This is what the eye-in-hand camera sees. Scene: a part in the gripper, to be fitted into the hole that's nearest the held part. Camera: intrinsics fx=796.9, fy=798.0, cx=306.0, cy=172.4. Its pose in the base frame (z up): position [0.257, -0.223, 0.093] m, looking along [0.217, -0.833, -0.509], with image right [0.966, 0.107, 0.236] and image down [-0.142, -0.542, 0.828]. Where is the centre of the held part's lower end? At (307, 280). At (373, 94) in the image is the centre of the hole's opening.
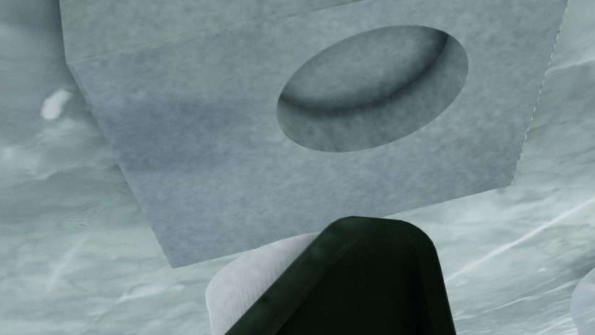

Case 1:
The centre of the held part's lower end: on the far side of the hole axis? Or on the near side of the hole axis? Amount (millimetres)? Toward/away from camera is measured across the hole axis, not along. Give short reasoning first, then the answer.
Leading end at (307, 280), hole at (373, 94)
Gap along the axis ≈ 25.8 mm
Pushed straight in, it lands at (270, 136)
Its miss has a component of 9.1 px to the far side
Scale that way ≈ 3.53 px/mm
Offset = 9.1 / 3.53 = 2.6 mm
=> 2.6 mm to the far side
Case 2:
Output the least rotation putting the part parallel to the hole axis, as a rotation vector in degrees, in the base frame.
[0, 2, 0]
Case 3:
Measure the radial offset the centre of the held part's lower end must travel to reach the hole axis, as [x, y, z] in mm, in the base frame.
[16.1, 7.7, 0.0]
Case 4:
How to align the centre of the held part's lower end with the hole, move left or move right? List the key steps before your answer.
Leading end at (307, 280), hole at (373, 94)
Gap along the axis ≈ 25.8 mm
Pushed straight in, it lands at (270, 136)
Its miss has a component of 110.8 px left
Scale that way ≈ 6.27 px/mm
Offset = 110.8 / 6.27 = 17.7 mm
=> Right
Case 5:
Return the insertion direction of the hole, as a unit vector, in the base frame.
[0.00, 0.00, -1.00]
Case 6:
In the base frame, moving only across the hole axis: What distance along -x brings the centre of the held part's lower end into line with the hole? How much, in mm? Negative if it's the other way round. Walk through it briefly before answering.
Move right ≈ 17.7 mm, along [0.96, 0.29, 0.00]
Move to the far side ≈ -2.6 mm, along [0.29, -0.96, 0.00]
x: 17.7 × 0.96 + -2.6 × 0.29 = 16.2 mm
=> -16.2
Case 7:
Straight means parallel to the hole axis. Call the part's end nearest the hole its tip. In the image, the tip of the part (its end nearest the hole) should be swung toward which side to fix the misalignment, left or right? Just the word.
left
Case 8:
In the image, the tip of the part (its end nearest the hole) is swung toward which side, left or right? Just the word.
right
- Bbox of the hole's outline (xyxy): [276, 25, 467, 152]
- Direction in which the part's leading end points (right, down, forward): [-0.19, -0.84, 0.51]
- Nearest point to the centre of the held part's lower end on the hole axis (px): (424, 237)
